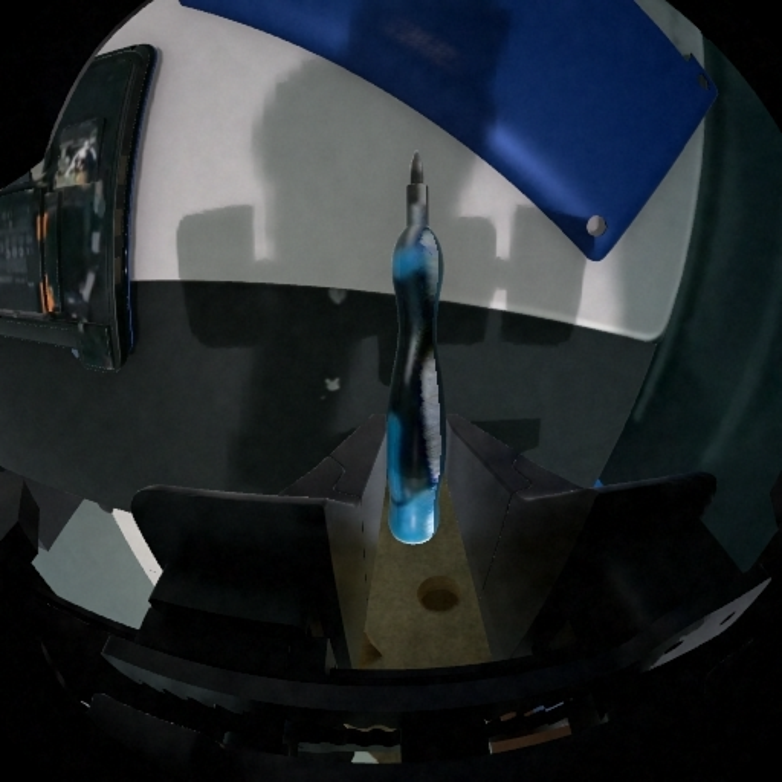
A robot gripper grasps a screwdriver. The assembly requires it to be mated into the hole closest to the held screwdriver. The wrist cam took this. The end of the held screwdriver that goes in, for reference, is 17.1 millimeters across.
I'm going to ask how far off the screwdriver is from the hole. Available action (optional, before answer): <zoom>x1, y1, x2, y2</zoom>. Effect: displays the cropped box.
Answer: <zoom>260, 370, 570, 680</zoom>
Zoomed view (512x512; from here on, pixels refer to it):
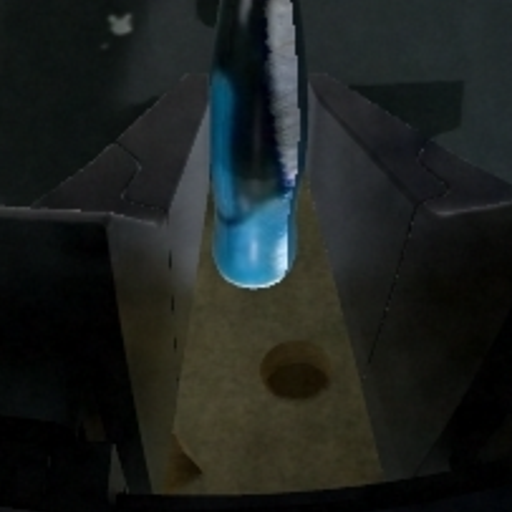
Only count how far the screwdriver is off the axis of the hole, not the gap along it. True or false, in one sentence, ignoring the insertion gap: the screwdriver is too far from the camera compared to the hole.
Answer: True, it is too far from the camera.
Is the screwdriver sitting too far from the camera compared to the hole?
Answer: Yes
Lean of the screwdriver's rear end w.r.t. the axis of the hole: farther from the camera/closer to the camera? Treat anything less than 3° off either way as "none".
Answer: farther
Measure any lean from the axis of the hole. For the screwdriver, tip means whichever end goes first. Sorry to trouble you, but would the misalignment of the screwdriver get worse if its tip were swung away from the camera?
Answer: No
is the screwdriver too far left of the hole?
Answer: yes
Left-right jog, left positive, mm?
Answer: -7.1 mm
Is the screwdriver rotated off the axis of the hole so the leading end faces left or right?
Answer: left
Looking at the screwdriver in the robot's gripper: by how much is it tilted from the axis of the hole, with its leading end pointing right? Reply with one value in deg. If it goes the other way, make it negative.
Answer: -8
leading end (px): (253, 271)
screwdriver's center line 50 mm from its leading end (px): (260, 43)
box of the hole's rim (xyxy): [259, 339, 332, 400]
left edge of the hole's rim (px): (259, 373)
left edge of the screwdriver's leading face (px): (219, 271)
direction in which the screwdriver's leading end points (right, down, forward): [0.00, 0.96, 0.28]
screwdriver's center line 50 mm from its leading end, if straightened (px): (224, 73)
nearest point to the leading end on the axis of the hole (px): (290, 290)
